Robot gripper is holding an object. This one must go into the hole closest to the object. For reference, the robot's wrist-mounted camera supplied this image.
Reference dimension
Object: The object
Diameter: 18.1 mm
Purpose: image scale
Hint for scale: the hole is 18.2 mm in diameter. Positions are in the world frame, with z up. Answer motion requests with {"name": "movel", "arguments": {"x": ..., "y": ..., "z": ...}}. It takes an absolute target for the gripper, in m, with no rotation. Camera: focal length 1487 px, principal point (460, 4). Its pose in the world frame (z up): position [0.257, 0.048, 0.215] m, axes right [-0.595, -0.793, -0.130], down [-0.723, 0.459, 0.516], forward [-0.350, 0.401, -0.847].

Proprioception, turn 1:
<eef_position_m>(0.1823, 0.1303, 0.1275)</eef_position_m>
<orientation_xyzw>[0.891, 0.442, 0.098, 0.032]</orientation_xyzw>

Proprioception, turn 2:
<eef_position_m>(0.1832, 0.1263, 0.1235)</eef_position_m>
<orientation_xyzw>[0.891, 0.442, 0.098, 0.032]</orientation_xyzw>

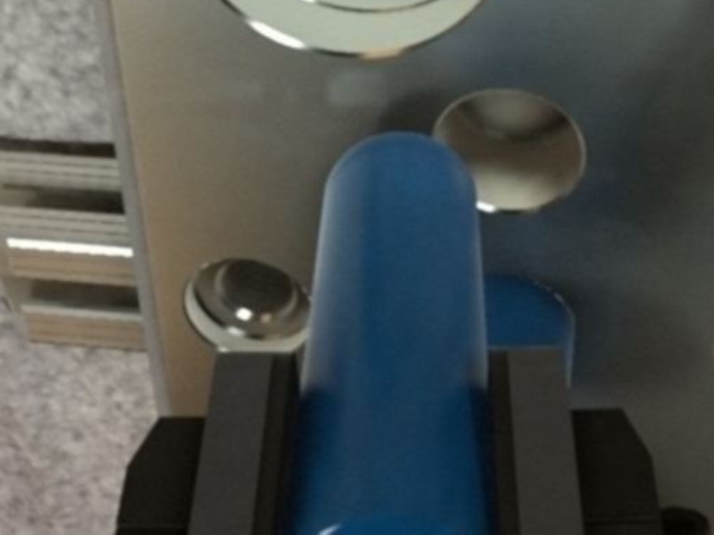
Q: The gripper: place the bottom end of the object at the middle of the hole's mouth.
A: {"name": "movel", "arguments": {"x": 0.1760, "y": 0.1171, "z": 0.1130}}

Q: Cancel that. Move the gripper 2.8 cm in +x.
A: {"name": "movel", "arguments": {"x": 0.2112, "y": 0.1263, "z": 0.1235}}
